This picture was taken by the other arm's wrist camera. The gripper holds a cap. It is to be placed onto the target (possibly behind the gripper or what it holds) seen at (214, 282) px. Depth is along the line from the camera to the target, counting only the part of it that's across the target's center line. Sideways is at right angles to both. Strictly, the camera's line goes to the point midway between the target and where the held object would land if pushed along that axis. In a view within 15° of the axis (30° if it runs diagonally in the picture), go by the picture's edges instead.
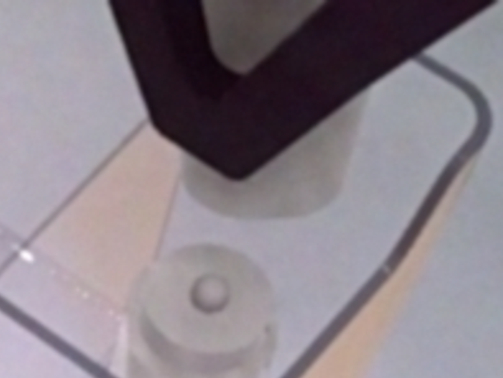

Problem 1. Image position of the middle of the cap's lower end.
(262, 155)

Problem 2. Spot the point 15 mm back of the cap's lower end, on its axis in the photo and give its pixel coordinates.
(276, 76)

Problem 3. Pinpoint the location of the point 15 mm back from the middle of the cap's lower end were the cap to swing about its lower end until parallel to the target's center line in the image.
(286, 83)

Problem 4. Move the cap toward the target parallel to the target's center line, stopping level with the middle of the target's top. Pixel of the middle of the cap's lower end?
(231, 245)

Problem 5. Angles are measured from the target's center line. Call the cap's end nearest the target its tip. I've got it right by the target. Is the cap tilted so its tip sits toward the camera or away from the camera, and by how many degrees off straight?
Tip toward the camera, 3°

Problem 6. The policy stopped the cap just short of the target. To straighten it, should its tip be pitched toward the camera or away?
Its tip should be pitched away from the camera.

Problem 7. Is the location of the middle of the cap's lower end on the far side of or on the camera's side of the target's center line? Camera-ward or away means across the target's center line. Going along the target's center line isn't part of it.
Far side

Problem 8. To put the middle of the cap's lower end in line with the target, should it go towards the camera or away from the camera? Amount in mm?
7.0 mm towards
